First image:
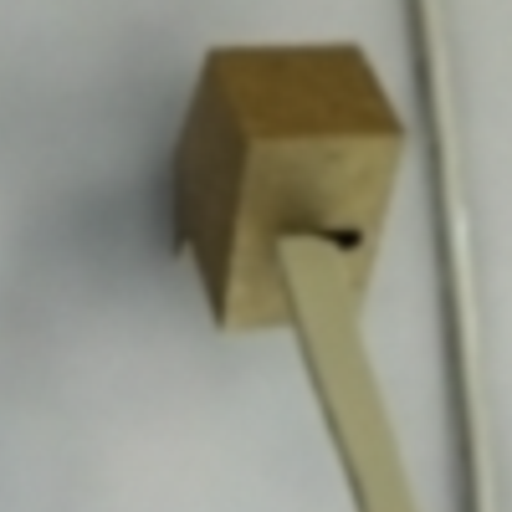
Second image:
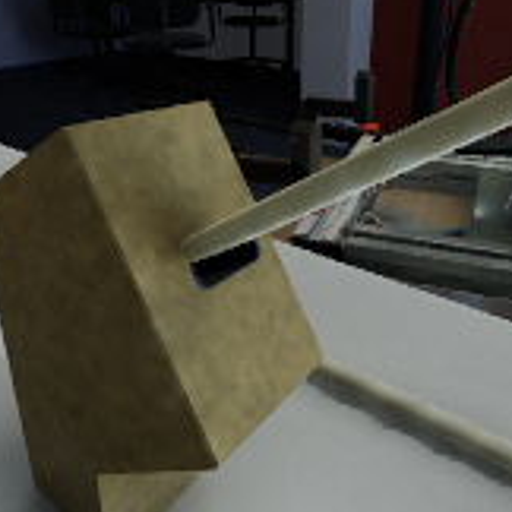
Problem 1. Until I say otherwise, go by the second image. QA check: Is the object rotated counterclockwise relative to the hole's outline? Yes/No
No
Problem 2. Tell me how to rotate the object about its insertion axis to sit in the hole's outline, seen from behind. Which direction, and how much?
Counterclockwise, 5 degrees
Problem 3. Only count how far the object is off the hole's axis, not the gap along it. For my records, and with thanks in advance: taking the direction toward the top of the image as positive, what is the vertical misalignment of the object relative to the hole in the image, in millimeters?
+2.7 mm
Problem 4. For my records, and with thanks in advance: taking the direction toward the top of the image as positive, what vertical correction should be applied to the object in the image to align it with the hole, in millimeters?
-2.7 mm
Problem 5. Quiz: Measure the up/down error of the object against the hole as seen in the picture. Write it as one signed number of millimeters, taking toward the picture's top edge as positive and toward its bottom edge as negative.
+2.7 mm
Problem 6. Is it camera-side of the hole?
Yes.
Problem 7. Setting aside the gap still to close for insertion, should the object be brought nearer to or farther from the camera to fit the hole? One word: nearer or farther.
farther
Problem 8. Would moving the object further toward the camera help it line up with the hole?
No
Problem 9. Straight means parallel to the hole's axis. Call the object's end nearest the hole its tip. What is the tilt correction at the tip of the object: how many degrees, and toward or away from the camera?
7° toward the camera
